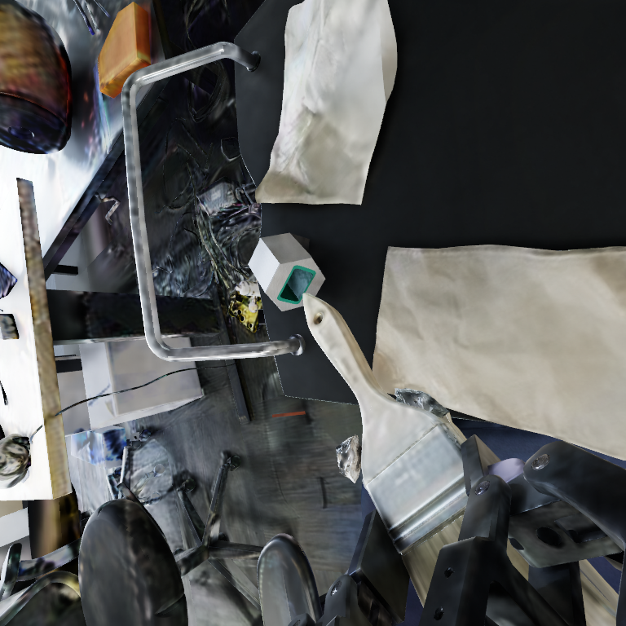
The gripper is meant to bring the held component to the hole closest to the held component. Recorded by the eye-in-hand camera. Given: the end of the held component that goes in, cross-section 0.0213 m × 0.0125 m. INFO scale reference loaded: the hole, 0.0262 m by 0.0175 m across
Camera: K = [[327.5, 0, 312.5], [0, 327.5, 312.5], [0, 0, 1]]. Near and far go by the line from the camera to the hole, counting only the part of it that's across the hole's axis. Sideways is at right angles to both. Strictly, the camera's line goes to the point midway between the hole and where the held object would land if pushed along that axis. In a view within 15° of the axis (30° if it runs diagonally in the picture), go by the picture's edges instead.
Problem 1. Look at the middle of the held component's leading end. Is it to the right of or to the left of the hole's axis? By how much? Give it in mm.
2.6 mm right
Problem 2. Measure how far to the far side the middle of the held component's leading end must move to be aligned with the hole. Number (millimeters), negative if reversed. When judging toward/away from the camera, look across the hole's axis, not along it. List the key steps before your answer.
Leading end at [308, 295], hole at [296, 285]
Gap along the axis ≈ 12.1 mm
Pushed straight in, it lands at [302, 287]
Its miss has a component of 4.6 px to the far side
Scale that way ≈ 1.02 px/mm
Offset = 4.6 / 1.02 = 4.5 mm
So: -4.5
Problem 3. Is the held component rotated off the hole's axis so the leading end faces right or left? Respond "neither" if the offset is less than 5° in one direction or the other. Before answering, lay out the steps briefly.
Leading end at [308, 295]
50 mm back along its center line: [337, 341]
If it were straight, that would be at [341, 338]
The difference has a component of 4.7 px left
At about 1.6 px/mm, that's 4.7 / 1.6 = 2.9 mm
Its rear end leans asin(2.9 / 50) = 3° that way, so its leading end points right
So: neither
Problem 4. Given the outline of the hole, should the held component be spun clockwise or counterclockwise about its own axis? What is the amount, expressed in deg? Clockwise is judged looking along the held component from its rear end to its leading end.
10° counterclockwise
